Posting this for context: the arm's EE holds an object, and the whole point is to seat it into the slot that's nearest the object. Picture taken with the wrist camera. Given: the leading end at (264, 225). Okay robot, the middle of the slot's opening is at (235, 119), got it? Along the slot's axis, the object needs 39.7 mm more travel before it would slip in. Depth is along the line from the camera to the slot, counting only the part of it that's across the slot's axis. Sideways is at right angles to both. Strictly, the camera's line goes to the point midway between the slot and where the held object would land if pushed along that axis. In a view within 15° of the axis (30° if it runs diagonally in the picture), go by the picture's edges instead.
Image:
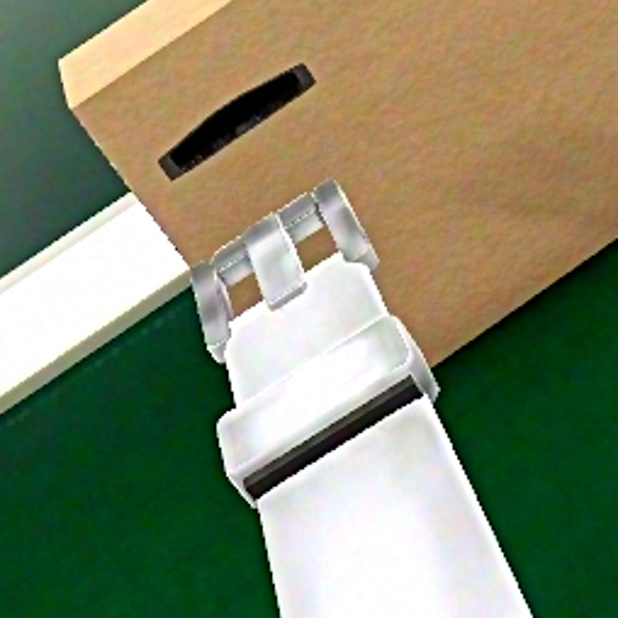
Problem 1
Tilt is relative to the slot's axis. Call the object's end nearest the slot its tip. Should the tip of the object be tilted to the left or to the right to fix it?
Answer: The tip should be tilted to the left.
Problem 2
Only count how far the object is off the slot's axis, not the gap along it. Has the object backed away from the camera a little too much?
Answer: No
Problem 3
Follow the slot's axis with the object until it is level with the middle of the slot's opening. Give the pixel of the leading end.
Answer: (204, 106)
